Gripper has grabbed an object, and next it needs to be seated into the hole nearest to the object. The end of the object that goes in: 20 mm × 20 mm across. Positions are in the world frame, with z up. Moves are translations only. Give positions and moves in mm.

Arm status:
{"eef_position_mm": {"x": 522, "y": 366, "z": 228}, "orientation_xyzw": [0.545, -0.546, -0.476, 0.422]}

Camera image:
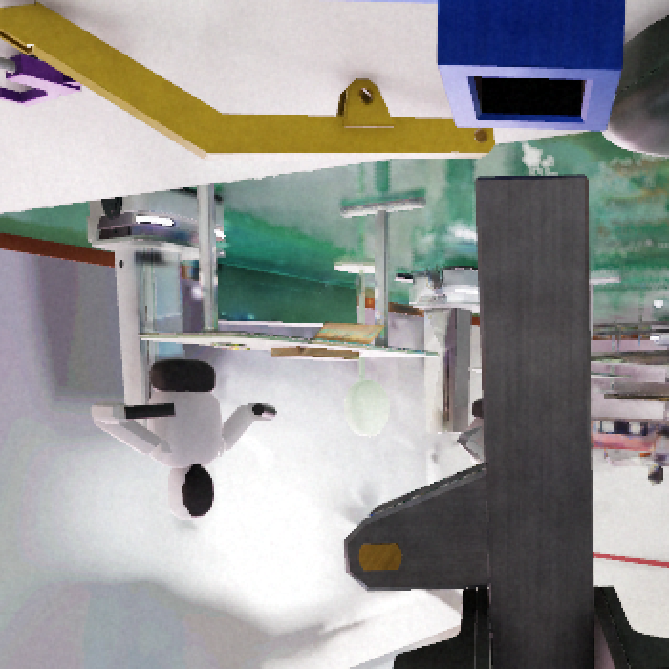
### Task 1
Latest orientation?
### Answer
[0.545, -0.546, -0.476, 0.422]

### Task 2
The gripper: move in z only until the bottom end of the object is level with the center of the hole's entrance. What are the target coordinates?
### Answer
{"x": 522, "y": 366, "z": 210}

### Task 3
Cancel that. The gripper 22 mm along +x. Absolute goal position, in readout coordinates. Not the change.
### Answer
{"x": 544, "y": 366, "z": 228}
